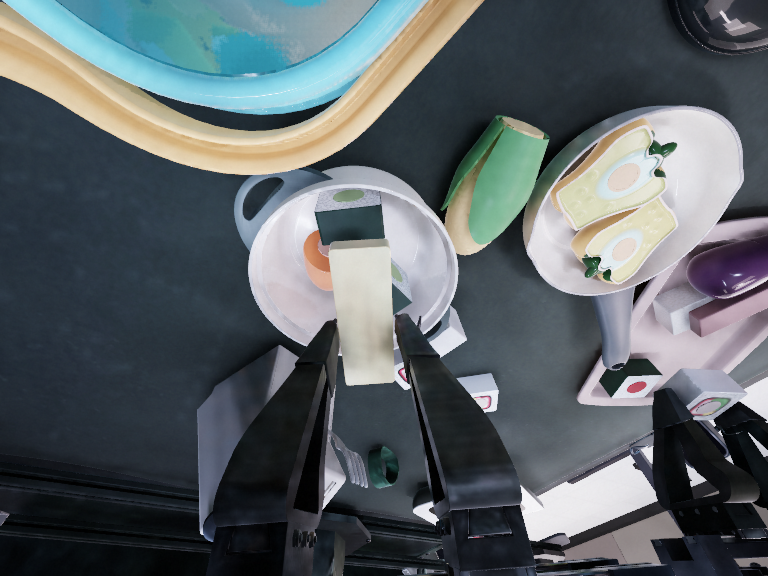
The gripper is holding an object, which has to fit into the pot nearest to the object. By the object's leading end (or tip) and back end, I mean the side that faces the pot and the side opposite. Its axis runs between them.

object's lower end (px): (365, 313)
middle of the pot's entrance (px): (356, 286)
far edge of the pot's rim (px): (356, 354)
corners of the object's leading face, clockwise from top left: (329, 241), (388, 238), (393, 369), (346, 372)
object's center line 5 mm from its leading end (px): (365, 318)
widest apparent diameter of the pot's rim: 204 px
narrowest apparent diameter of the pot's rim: 166 px
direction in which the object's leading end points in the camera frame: [-0.05, -0.48, 0.88]
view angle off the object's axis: 33 deg
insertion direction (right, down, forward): [-0.06, -0.59, 0.80]
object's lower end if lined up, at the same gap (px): (355, 320)
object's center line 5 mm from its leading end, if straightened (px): (365, 319)
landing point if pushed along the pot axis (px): (364, 279)
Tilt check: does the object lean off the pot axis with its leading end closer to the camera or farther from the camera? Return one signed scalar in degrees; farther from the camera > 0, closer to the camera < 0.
8
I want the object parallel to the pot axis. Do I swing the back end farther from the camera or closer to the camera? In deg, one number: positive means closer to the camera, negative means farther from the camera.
-8
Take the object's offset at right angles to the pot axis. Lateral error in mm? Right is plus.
4.9 mm
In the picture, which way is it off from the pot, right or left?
right
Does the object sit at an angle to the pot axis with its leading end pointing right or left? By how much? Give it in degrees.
1 deg right
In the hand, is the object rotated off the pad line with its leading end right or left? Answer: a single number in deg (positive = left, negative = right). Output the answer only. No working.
1
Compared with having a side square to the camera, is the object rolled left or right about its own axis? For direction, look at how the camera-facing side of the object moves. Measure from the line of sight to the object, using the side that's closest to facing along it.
left
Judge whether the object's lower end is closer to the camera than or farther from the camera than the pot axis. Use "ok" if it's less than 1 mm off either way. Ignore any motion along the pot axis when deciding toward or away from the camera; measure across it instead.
closer
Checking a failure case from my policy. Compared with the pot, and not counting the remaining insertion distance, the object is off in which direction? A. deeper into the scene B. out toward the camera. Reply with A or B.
B
